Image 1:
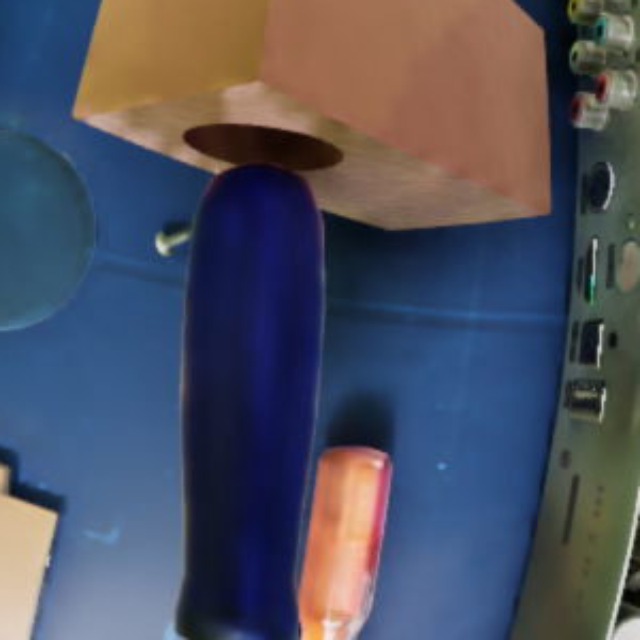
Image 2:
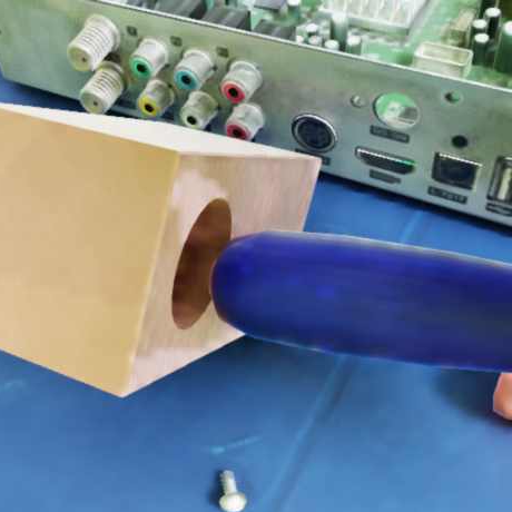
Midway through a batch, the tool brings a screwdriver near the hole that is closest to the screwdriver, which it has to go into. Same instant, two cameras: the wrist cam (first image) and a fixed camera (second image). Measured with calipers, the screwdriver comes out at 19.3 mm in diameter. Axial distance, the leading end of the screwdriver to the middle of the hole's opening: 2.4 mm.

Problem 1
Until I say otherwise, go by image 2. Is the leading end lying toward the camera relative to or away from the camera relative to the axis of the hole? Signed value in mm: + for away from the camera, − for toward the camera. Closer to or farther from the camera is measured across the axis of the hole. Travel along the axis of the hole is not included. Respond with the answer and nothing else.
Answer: 2.5

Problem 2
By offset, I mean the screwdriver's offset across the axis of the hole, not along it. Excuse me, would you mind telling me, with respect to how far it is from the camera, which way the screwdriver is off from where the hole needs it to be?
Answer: Too far from the camera

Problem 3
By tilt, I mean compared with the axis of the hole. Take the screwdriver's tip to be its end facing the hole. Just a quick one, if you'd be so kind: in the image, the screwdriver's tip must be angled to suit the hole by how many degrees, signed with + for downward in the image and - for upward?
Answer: -8°

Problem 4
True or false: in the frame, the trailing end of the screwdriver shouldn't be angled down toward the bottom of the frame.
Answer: False

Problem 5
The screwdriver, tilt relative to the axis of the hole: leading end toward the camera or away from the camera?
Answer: away
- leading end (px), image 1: [261, 170]
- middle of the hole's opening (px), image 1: [262, 149]
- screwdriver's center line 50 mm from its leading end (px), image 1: [243, 507]
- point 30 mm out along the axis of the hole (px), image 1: [234, 350]
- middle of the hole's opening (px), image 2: [202, 264]
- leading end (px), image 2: [217, 277]
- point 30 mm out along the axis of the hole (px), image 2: [373, 316]
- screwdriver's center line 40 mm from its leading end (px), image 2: [460, 312]
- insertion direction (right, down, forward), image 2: [-0.85, -0.30, 0.43]
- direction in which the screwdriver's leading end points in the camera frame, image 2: [-0.85, -0.16, 0.51]
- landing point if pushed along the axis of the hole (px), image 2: [204, 273]
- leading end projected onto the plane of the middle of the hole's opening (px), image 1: [263, 154]
